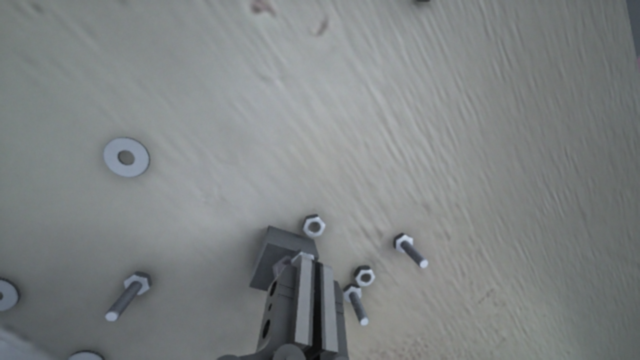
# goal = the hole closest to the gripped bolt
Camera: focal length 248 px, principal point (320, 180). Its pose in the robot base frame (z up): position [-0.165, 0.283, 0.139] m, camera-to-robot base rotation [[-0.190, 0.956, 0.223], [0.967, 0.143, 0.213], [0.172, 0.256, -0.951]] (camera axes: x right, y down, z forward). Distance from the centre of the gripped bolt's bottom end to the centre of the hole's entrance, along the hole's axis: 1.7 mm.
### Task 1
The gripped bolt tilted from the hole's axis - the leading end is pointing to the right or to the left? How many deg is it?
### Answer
1° left

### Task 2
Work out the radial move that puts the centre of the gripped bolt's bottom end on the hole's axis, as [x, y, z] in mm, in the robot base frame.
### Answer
[8.7, -5.5, 0.0]

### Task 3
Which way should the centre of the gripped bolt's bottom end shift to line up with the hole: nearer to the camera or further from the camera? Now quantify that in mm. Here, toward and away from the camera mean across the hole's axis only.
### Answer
6.8 mm further

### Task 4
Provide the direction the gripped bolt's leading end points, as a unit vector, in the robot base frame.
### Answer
[0.00, -0.03, -1.00]

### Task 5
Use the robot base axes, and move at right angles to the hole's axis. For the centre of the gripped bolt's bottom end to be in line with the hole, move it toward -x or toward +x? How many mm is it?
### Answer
8.7 mm +x

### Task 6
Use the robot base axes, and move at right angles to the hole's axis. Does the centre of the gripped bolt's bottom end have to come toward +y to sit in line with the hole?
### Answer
no
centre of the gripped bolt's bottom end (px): (302, 258)
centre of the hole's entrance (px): (288, 270)
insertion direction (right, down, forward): [-0.17, -0.26, 0.95]
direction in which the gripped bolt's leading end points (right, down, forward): [-0.20, -0.26, 0.94]
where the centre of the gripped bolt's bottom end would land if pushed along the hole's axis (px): (301, 257)
